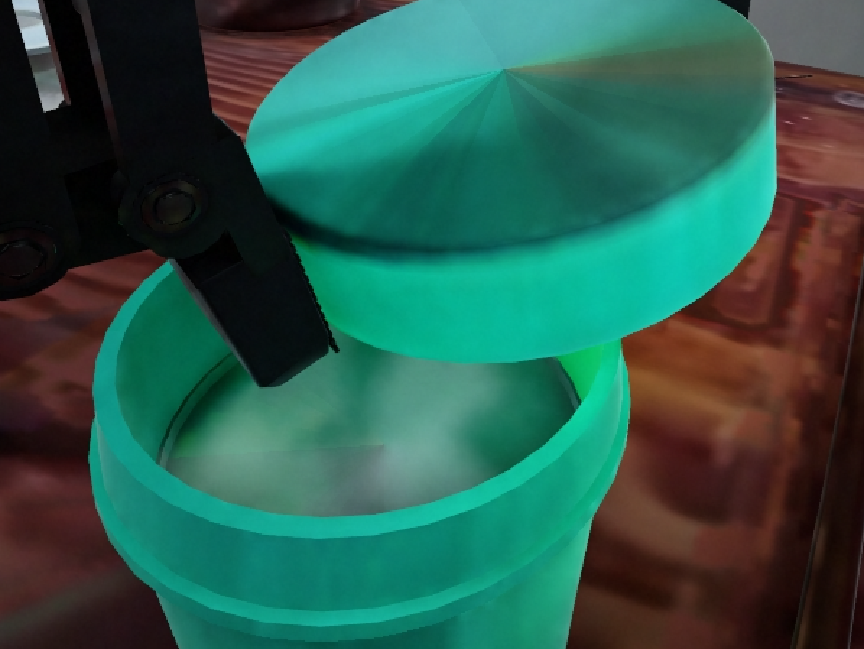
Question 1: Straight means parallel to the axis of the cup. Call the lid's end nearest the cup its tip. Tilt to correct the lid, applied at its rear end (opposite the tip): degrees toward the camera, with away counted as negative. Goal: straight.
-6°

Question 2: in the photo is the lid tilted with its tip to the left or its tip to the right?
right

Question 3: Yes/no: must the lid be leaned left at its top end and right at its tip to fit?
no

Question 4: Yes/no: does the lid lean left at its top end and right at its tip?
yes

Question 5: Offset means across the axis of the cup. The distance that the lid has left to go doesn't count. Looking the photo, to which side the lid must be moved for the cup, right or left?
Left

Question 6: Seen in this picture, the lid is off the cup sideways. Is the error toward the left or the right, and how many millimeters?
Toward the right, 19 mm

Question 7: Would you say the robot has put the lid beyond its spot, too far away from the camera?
Yes

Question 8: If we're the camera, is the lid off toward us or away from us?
away from us

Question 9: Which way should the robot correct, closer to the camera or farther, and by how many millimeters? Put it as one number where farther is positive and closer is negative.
-17 mm
